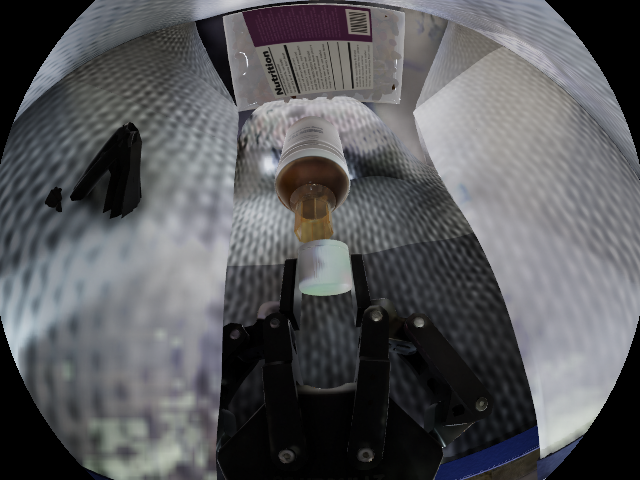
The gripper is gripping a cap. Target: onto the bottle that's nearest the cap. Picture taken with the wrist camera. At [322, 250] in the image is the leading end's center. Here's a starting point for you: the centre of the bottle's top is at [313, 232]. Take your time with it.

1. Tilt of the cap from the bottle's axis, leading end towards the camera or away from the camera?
towards
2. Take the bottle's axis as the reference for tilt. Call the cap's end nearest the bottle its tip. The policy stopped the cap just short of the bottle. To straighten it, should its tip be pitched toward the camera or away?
Its tip should be pitched away from the camera.
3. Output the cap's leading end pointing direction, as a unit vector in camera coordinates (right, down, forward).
[-0.03, -0.90, 0.43]
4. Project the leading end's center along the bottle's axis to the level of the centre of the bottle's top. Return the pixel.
[322, 230]
